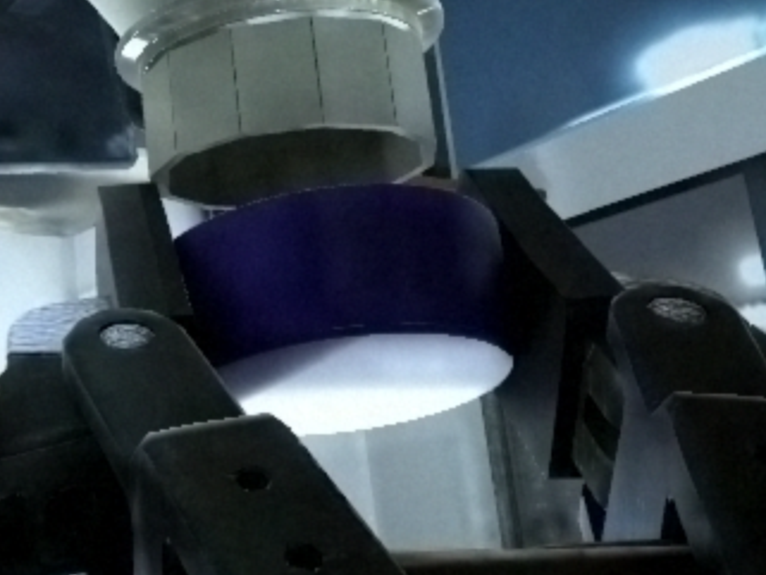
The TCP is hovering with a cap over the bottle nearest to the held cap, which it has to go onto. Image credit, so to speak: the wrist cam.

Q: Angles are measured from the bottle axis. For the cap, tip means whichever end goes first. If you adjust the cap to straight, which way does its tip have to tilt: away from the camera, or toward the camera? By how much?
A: Toward the camera, 9 degrees
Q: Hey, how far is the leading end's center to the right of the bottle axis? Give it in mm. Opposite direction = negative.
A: +2
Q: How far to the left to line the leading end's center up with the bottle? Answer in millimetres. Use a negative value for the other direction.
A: +2
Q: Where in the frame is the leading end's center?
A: [320, 253]
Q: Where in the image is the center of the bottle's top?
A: [292, 171]
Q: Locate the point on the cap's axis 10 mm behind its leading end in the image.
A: [332, 333]
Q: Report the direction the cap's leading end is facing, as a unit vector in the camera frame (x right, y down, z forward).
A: [-0.05, -0.89, 0.44]
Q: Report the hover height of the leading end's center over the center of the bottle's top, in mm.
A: 11
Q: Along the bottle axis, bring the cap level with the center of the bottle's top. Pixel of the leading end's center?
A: [310, 168]
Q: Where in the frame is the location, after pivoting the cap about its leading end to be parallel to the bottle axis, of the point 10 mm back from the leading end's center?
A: [330, 336]
